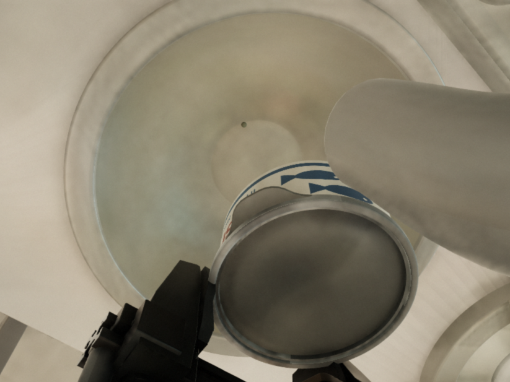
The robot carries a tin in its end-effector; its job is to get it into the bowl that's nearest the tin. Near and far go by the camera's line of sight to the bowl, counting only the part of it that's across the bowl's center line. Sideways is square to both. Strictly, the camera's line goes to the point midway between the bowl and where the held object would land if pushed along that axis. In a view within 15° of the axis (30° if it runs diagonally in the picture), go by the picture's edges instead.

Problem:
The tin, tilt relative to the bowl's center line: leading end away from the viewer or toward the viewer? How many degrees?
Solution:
toward, 2°
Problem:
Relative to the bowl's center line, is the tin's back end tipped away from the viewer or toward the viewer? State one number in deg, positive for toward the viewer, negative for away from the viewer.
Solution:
-2
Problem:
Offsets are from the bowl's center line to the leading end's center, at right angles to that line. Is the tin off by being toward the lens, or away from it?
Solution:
Away from the lens, 6.8 mm.
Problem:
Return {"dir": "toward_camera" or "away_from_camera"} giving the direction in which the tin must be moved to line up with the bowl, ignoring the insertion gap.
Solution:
{"dir": "toward_camera"}
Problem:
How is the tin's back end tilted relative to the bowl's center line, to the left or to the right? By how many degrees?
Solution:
left, 10°
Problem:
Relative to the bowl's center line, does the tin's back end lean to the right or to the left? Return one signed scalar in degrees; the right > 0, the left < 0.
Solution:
-10
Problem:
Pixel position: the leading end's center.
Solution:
(304, 239)
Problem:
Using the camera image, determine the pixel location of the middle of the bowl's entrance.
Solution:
(274, 203)
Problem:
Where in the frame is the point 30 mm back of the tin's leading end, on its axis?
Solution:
(311, 290)
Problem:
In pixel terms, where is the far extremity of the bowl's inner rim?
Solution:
(329, 326)
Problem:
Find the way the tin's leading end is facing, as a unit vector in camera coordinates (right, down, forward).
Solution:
[-0.01, -0.53, 0.85]
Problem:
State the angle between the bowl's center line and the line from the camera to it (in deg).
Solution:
23°
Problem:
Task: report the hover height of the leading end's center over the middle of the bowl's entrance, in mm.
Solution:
26.0 mm
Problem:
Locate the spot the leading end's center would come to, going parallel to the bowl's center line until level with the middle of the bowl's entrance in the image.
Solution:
(291, 211)
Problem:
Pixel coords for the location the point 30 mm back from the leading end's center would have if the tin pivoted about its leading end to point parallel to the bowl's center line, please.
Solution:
(325, 281)
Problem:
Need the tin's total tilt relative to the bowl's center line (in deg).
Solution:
10°
